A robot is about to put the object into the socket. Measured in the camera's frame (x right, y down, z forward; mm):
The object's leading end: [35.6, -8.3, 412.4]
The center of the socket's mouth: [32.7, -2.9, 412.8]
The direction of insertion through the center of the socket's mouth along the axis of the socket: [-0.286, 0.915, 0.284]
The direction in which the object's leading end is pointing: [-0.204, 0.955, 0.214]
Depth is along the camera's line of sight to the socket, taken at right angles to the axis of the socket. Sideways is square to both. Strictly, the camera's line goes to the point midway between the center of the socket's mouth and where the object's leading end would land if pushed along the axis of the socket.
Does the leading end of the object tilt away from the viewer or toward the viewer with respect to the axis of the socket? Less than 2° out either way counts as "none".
toward
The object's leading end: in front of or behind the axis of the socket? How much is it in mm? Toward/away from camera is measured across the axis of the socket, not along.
behind, 1 mm
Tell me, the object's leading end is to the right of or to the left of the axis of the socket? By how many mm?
right, 1 mm
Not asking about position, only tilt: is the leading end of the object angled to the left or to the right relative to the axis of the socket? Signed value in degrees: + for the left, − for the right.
-6
